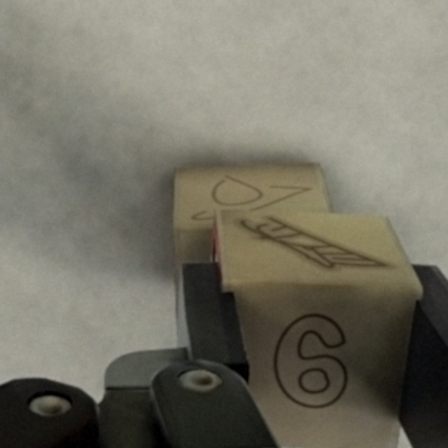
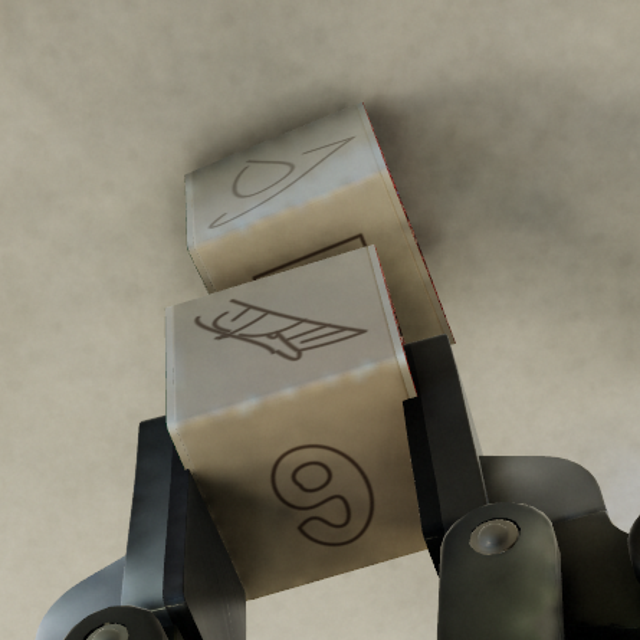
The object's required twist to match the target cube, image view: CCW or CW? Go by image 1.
CCW
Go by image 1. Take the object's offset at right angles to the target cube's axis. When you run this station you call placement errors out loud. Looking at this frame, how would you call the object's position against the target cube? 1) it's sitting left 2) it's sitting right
2
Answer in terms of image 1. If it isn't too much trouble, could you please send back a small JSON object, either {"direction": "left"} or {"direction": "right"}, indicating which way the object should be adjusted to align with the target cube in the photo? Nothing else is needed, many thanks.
{"direction": "left"}
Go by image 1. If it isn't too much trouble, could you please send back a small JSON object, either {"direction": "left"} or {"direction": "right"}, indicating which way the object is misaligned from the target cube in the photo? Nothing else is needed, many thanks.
{"direction": "right"}
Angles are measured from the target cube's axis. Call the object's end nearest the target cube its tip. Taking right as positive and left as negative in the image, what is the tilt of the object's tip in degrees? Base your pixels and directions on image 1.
-2°
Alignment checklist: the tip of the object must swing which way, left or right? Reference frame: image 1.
right
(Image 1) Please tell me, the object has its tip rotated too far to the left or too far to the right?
Too far to the left.
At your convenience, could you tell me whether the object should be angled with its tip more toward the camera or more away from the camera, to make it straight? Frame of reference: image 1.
Toward
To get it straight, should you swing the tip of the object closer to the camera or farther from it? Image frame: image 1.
closer
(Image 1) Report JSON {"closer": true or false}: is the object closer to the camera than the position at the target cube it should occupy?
{"closer": true}
